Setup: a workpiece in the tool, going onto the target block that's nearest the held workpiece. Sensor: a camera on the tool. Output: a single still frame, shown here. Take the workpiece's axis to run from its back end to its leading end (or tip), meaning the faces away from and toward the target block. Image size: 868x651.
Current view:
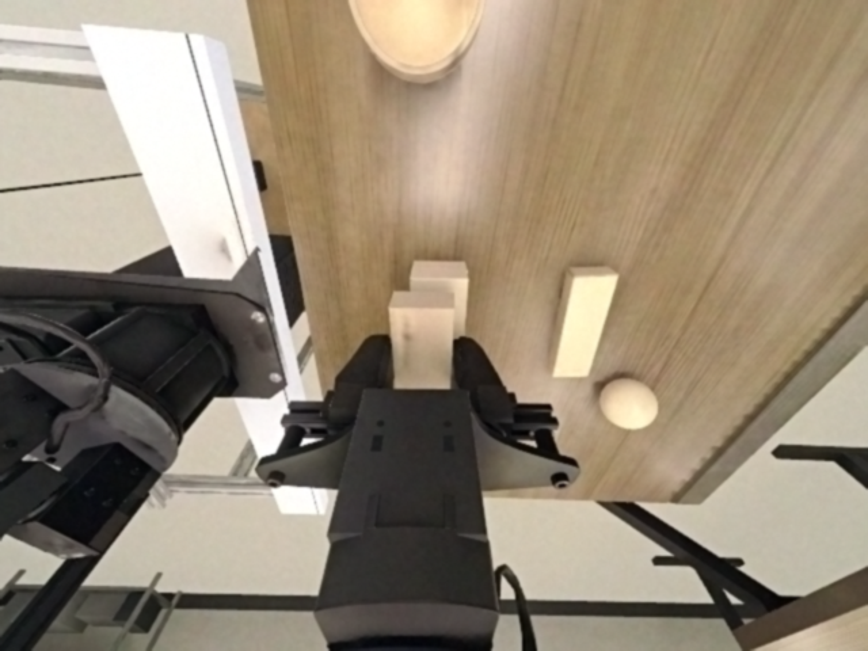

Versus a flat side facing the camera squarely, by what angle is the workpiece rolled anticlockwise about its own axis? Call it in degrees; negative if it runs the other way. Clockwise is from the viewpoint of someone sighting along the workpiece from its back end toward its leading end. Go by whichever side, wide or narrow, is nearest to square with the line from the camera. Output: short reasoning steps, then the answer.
Across its leading end, its midline runs from [395, 343] to [451, 344]
Square to the camera, that would run from [395, 342] to [451, 345]
So it's rolled about 2° anticlockwise
Final answer: +2
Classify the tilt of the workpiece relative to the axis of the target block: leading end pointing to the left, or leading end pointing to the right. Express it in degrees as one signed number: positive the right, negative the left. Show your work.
Leading end at [423, 344]
10 mm back along its center line: [422, 356]
If it were straight, that would be at [422, 356]
The difference has a component of 0.2 px to the left
At about 2.06 px/mm, that's 0.2 / 2.06 = 0.1 mm
Its back end leans asin(0.1 / 10) = 1° that way, so its leading end points to the right
Final answer: +1
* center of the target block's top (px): [438, 329]
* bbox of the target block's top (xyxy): [408, 278, 469, 370]
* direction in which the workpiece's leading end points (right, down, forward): [0.00, -0.56, 0.83]
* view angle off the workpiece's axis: 37°
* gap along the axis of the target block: 15.6 mm
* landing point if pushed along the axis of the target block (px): [424, 327]
